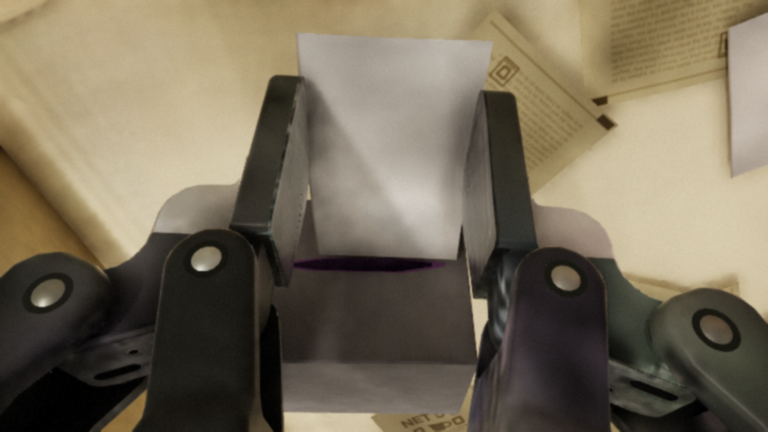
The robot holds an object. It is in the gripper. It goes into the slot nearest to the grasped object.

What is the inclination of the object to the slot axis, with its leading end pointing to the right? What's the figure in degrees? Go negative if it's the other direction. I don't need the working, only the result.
-3

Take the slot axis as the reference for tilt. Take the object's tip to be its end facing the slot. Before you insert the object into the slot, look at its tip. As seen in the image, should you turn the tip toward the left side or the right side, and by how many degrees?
The right side, 3 degrees

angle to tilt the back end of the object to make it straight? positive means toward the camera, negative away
+14°

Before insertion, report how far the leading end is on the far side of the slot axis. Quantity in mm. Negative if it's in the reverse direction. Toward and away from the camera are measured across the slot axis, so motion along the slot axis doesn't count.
+0.8

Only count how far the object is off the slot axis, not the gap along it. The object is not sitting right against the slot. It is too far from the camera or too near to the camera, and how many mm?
Too far from the camera, by 0.8 mm.

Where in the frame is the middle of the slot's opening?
[360, 264]

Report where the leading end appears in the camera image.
[387, 257]

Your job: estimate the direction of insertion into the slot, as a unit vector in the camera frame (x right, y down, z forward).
[0.03, 0.60, 0.80]

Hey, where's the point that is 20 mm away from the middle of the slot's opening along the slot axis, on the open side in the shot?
[354, 220]

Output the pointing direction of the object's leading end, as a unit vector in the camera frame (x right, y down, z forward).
[-0.01, 0.78, 0.63]

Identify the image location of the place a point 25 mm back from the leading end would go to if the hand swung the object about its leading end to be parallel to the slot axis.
[384, 199]

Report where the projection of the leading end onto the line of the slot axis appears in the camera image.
[360, 262]

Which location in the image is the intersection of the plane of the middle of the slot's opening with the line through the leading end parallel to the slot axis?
[387, 259]
